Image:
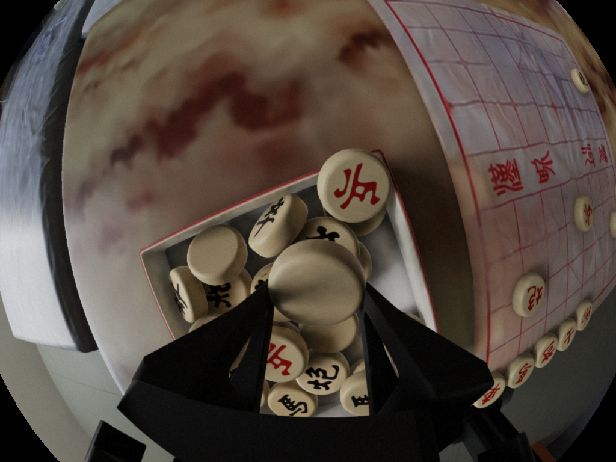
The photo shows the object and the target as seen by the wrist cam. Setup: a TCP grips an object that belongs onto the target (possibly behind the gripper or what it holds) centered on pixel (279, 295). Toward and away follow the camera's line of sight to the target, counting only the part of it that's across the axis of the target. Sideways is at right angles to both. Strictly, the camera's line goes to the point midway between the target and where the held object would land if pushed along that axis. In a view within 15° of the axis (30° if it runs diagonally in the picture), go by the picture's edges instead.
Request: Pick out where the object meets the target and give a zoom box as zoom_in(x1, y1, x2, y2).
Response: zoom_in(180, 130, 440, 390)
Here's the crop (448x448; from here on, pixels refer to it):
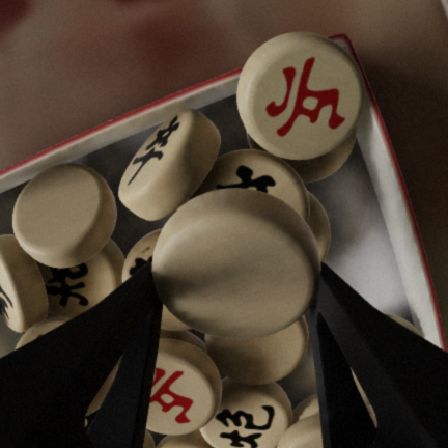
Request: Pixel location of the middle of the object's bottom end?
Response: (238, 252)
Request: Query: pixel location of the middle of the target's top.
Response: (171, 284)
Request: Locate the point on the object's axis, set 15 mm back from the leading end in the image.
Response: (234, 286)
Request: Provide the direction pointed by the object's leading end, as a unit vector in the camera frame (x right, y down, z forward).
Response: [0.09, -0.44, 0.90]
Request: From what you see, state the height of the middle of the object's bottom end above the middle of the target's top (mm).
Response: 45 mm
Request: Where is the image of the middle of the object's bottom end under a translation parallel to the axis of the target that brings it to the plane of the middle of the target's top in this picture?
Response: (240, 226)
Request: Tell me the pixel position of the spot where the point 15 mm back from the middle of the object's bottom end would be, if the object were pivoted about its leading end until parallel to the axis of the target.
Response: (236, 265)
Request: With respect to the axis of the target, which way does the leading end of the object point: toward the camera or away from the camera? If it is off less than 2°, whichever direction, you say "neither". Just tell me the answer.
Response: toward
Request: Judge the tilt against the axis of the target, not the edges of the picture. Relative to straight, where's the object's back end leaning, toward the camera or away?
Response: It's leaning away from the camera.
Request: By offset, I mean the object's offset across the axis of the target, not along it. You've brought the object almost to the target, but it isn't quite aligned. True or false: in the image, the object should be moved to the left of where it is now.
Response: True
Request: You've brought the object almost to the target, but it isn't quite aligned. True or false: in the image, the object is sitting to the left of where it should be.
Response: False
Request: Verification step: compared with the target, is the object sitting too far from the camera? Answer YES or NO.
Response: NO
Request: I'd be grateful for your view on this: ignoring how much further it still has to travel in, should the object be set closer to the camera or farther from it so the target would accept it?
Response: farther
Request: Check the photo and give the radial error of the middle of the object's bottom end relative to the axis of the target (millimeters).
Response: 38 mm
